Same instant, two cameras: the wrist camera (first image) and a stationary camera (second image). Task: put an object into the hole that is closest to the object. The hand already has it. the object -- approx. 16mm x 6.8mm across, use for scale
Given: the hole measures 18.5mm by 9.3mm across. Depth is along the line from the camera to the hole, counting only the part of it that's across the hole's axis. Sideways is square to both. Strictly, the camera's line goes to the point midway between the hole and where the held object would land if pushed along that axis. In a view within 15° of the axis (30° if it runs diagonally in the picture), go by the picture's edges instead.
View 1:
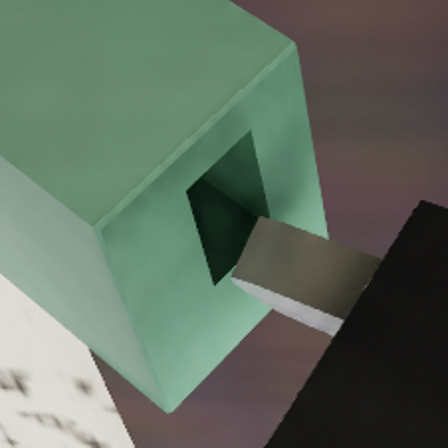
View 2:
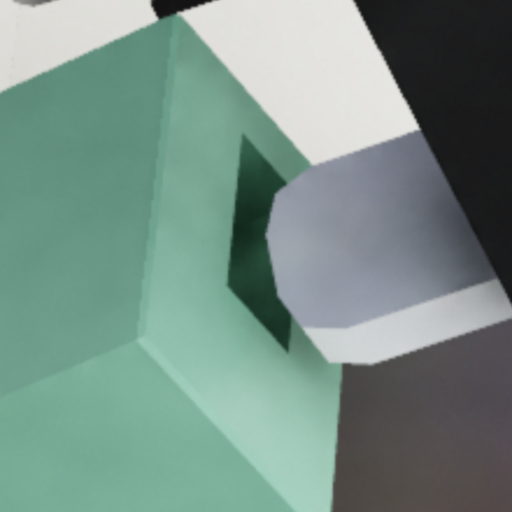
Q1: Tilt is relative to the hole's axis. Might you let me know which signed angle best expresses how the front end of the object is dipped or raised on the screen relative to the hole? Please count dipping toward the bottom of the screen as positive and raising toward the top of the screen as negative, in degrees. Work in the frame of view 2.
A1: -4°
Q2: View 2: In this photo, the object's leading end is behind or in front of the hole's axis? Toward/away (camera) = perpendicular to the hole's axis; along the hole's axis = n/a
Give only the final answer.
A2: In front
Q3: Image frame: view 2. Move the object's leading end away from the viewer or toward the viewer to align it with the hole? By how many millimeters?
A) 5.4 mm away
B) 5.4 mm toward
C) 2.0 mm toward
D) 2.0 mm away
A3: A
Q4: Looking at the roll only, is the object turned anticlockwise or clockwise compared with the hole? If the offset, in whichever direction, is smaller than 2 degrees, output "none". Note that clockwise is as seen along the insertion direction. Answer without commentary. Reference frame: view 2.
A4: Anticlockwise
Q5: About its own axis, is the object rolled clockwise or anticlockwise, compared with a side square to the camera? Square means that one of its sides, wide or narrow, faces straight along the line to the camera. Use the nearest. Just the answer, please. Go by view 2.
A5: Clockwise
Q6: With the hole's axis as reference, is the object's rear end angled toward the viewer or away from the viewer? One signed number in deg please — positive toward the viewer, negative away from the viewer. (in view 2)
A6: -13
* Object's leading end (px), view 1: (257, 260)
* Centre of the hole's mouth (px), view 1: (231, 210)
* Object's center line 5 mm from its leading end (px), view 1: (297, 276)
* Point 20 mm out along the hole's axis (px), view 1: (380, 318)
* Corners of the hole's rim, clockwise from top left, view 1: (185, 190), (250, 129), (272, 228), (214, 286)
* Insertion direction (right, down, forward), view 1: [-0.75, -0.47, 0.46]
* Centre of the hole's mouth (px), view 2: (265, 242)
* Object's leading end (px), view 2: (285, 283)
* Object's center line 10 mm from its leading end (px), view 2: (397, 245)
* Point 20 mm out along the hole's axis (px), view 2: (465, 156)
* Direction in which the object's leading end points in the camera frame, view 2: [-0.93, 0.31, 0.21]
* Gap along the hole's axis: 2.8 mm
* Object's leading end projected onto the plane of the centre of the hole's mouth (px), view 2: (257, 295)
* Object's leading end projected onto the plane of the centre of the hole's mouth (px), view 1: (238, 246)
